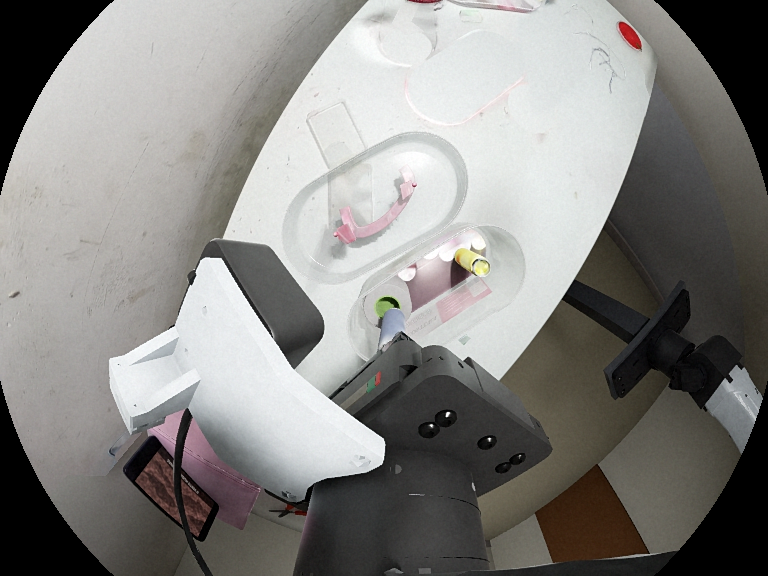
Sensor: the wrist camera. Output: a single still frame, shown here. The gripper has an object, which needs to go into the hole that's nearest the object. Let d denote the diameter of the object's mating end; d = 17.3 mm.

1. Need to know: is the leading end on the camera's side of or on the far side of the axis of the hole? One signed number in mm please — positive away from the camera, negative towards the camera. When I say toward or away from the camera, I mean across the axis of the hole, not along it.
1.1
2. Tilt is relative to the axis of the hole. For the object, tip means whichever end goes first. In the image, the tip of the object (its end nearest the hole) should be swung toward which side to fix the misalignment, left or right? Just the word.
left
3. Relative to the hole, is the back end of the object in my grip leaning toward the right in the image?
No
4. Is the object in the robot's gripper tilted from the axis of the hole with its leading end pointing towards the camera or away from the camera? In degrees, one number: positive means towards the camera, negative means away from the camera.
0
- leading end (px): [394, 316]
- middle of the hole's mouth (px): [387, 308]
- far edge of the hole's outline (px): [387, 319]
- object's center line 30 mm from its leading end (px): [392, 332]
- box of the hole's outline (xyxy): [375, 296, 399, 318]
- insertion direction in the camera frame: [0.02, -0.30, 0.96]
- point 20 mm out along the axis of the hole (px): [387, 317]
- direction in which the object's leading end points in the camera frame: [0.08, -0.29, 0.95]
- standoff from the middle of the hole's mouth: 14.8 mm
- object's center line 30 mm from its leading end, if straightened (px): [395, 333]
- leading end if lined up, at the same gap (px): [387, 314]
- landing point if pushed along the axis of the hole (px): [394, 309]
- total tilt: 3 degrees
